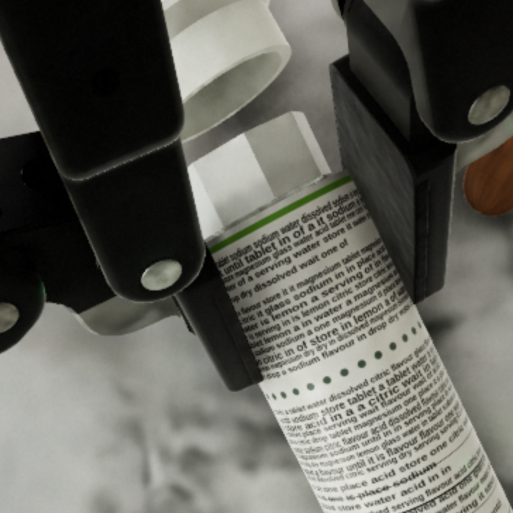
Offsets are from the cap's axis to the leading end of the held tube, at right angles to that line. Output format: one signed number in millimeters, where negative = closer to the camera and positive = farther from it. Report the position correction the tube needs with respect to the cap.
8.8
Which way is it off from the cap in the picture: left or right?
Left
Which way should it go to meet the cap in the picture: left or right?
Right
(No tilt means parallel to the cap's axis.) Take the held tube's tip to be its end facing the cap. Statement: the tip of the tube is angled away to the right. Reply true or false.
true
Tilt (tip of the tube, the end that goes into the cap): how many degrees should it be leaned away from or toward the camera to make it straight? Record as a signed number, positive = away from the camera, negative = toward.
4°
